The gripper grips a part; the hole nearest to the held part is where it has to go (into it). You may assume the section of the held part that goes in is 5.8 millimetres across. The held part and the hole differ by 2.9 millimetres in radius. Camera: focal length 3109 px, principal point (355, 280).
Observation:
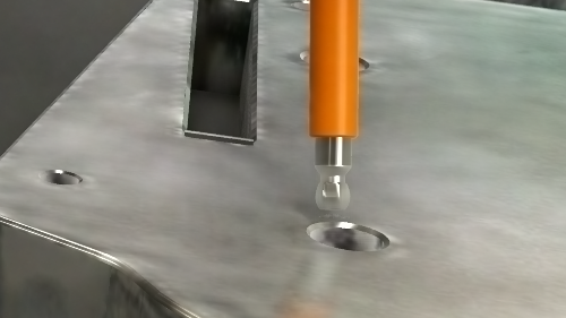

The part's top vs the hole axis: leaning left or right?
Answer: Left
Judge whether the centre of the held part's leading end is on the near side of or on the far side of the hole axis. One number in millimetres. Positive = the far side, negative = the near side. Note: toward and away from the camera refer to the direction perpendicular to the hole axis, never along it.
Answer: 3.1
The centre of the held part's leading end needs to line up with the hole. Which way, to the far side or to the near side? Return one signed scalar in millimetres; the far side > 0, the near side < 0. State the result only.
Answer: -3.1
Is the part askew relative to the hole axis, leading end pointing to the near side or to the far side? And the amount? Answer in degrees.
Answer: 19° to the near side
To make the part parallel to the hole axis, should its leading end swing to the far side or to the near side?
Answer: Far side
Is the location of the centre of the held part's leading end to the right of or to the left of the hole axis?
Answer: Left
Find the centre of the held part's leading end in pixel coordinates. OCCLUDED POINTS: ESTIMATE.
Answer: (332, 209)
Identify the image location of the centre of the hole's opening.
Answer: (348, 236)
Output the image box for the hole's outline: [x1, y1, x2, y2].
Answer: [310, 223, 385, 250]
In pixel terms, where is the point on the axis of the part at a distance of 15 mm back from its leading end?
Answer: (333, 113)
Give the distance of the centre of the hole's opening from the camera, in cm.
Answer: 48.4 cm
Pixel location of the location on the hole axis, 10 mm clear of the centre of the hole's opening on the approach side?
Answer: (357, 176)
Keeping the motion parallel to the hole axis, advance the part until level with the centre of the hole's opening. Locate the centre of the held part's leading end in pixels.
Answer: (329, 227)
